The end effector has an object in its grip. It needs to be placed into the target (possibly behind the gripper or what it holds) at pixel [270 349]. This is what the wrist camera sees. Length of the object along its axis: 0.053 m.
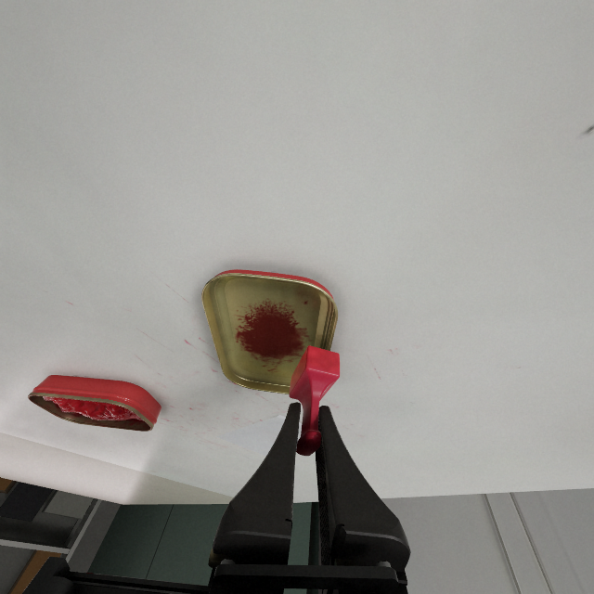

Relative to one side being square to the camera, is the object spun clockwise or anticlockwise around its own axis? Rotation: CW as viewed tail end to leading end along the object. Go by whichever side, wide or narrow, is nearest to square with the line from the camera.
Clockwise

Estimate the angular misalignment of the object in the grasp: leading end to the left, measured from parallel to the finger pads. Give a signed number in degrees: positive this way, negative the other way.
-2

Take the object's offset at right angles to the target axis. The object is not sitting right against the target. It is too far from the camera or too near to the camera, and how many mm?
Too near to the camera, by 6 mm.

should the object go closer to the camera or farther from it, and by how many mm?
farther from the camera, 6 mm

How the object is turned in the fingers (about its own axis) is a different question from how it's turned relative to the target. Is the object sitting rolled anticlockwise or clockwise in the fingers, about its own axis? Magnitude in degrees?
Clockwise, 13 degrees

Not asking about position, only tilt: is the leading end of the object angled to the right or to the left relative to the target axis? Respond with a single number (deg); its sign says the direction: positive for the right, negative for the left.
0

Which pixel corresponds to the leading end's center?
(313, 365)

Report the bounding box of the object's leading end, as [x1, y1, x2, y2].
[291, 344, 340, 382]

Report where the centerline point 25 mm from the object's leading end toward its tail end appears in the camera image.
(311, 400)

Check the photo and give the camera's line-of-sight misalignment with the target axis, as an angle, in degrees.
56 degrees

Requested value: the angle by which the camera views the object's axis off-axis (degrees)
58 degrees

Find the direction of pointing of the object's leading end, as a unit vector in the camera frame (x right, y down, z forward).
[0.11, -0.68, 0.73]

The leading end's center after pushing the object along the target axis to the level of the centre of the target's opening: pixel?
(314, 351)

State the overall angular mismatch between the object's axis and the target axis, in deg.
0 degrees
